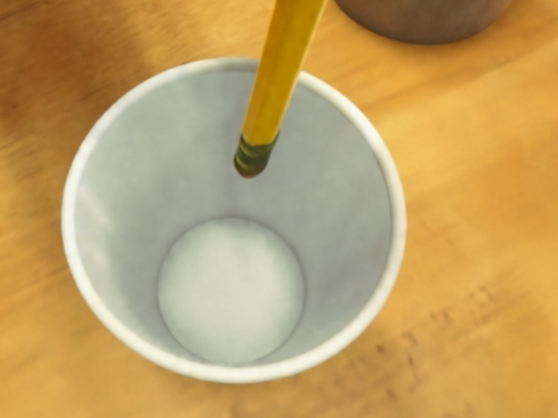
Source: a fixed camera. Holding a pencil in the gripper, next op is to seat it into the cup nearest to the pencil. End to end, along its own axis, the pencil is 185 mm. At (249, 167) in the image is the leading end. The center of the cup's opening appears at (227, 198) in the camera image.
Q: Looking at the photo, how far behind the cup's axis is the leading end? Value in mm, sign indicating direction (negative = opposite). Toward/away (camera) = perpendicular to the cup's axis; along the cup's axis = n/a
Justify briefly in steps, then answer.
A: Leading end at (249, 167), cup at (227, 198)
Gap along the axis ≈ 8.2 mm
Pushed straight in, it lands at (248, 180)
Its miss has a component of 18.5 px away from the viewer
Scale that way ≈ 3.58 px/mm
Offset = 18.5 / 3.58 = 5.2 mm
Final answer: 5.2

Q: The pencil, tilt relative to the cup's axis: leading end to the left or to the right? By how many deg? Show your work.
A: Leading end at (249, 167)
50 mm back along its center line: (289, 45)
If it were straight, that would be at (256, 51)
The difference has a component of 33.6 px to the right
At about 5.85 px/mm, that's 33.6 / 5.85 = 5.7 mm
Its top leans asin(5.7 / 50) = 7° that way, so its leading end points to the left
Final answer: Left, 7°

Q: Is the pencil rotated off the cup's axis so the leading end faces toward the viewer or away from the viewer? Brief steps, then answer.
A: Leading end at (249, 167)
50 mm back along its center line: (289, 45)
If it were straight, that would be at (256, 51)
The difference has a component of 7.4 px away from the viewer
At about 4.76 px/mm, that's 7.4 / 4.76 = 1.6 mm
Its top leans asin(1.6 / 50) = 2° that way, so its leading end points toward the viewer
Final answer: Toward
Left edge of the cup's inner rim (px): (71, 194)
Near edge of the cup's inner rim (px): (223, 368)
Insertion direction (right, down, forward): [0.12, 0.44, 0.89]
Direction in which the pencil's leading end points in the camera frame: [0.00, 0.46, 0.89]
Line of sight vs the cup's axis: 21°
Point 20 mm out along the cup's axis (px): (226, 167)
